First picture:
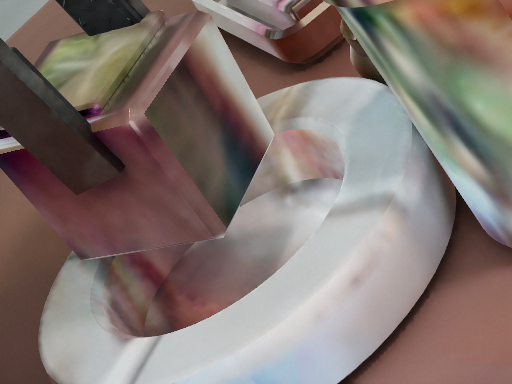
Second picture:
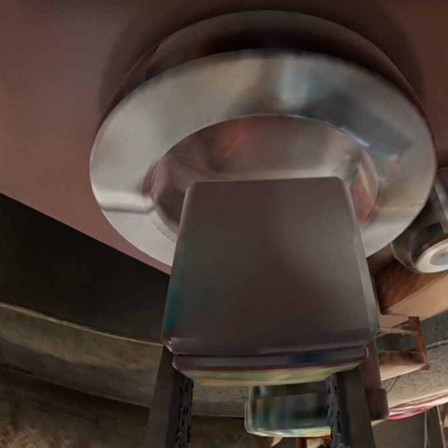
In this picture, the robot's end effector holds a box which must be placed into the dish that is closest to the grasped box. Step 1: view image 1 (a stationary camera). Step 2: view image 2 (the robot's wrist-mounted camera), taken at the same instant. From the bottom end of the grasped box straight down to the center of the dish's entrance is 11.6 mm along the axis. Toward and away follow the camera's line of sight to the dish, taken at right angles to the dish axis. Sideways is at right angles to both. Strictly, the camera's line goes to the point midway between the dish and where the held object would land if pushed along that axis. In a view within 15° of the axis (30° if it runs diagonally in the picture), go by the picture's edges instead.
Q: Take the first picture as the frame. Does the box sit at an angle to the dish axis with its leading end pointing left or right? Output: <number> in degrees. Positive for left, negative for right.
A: 4
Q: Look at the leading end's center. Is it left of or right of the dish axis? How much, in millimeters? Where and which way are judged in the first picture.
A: 5.9 mm left
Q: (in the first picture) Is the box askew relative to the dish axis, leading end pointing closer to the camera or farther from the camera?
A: Farther
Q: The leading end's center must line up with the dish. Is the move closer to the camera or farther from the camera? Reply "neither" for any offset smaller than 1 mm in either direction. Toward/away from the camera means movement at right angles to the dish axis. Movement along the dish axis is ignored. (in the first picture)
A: Closer
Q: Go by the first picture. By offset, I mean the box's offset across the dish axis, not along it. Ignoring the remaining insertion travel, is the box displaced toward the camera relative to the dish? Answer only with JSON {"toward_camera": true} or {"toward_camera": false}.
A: {"toward_camera": false}
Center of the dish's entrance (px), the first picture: (215, 222)
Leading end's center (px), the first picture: (180, 204)
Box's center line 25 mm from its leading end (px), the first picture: (144, 151)
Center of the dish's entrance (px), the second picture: (265, 210)
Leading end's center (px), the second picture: (265, 221)
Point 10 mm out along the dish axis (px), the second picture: (265, 229)
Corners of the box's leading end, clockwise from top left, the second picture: (191, 178), (337, 170), (317, 250), (213, 255)
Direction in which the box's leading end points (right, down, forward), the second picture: [-0.02, -0.72, 0.70]
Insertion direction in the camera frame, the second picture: [0.01, -0.66, 0.75]
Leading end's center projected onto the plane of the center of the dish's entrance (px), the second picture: (264, 199)
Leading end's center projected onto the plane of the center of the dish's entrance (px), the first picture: (198, 227)
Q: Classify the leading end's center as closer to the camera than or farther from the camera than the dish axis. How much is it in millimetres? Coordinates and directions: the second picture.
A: 8.1 mm closer
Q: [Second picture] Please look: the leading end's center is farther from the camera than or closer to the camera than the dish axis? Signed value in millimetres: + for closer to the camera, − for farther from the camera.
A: 8.1
